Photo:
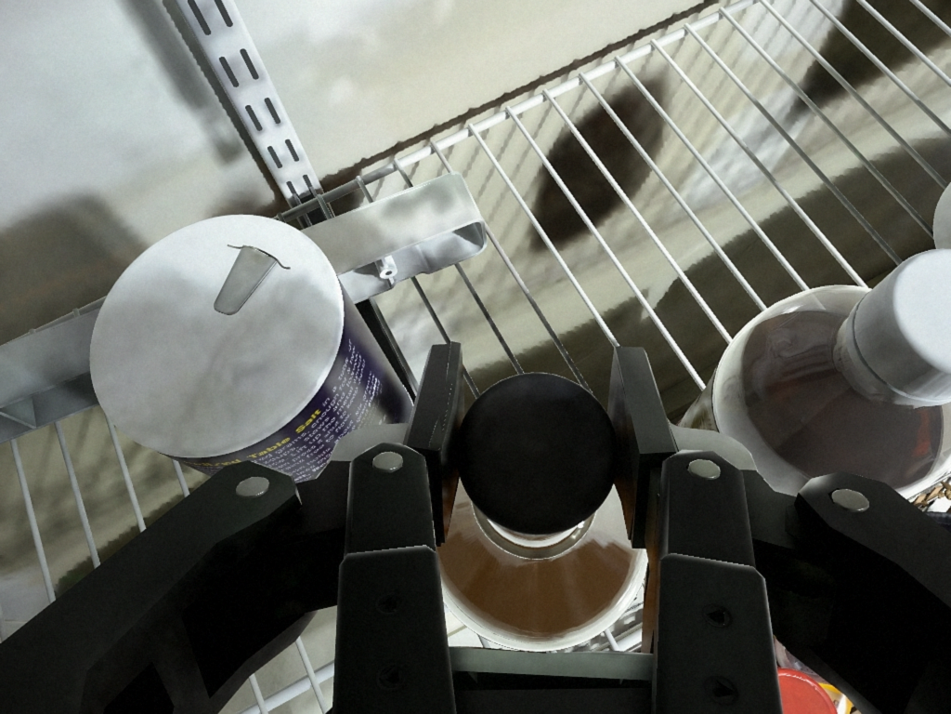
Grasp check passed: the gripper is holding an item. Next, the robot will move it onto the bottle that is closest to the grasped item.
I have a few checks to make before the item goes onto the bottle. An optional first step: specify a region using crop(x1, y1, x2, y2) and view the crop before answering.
crop(410, 320, 680, 590)
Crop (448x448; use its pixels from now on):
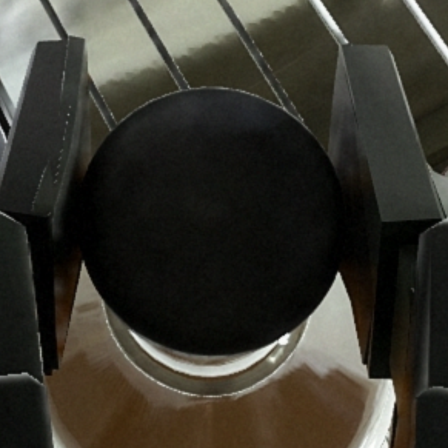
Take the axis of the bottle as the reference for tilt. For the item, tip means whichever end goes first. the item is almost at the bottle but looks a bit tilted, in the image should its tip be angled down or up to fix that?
its tip should be angled down.
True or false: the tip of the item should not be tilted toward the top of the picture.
True
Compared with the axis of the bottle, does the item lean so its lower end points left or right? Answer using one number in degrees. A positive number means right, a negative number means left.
-1
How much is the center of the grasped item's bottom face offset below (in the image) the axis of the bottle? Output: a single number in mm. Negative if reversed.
-2
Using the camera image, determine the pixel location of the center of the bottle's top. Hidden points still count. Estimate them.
[206, 269]
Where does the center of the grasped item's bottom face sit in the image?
[208, 228]
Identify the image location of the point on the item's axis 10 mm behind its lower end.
[211, 218]
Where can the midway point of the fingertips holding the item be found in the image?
[208, 108]
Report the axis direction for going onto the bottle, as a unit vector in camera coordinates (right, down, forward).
[0.08, 0.37, 0.93]
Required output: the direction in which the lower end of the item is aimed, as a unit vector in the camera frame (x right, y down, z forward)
[0.06, 0.26, 0.96]
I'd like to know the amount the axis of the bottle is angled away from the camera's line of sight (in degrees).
12 deg
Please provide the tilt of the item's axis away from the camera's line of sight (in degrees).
7 deg
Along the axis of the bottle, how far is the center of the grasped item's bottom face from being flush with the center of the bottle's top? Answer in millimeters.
Hard to tell from nearly end-on: roughly 7 to 23 mm. A side view would settle it.
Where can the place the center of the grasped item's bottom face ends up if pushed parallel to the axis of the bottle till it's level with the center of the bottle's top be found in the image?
[208, 253]
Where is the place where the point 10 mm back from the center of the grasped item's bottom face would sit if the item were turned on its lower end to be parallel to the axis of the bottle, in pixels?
[208, 207]
